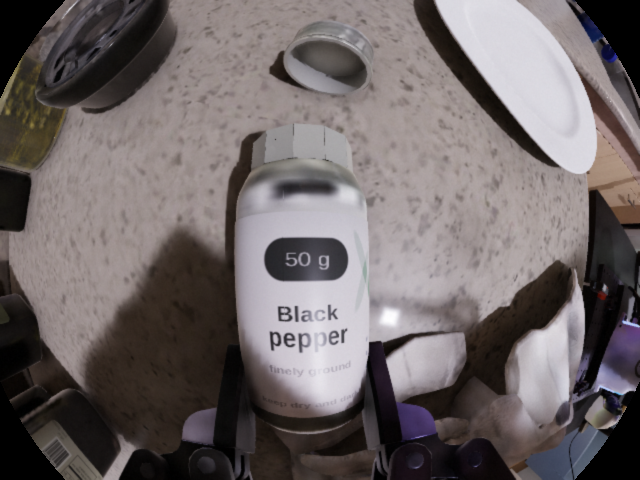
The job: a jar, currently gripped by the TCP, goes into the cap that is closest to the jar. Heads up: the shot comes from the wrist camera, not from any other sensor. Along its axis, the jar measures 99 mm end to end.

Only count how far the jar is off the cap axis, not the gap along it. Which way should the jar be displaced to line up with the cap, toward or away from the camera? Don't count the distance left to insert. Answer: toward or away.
away

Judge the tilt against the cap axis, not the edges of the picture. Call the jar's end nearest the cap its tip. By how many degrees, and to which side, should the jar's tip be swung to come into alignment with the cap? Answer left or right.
14 degrees, right

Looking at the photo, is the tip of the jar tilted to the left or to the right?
To the left.

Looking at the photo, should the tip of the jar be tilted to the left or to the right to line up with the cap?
To the right.

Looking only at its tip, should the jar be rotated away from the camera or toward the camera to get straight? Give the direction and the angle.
Toward the camera, 7°
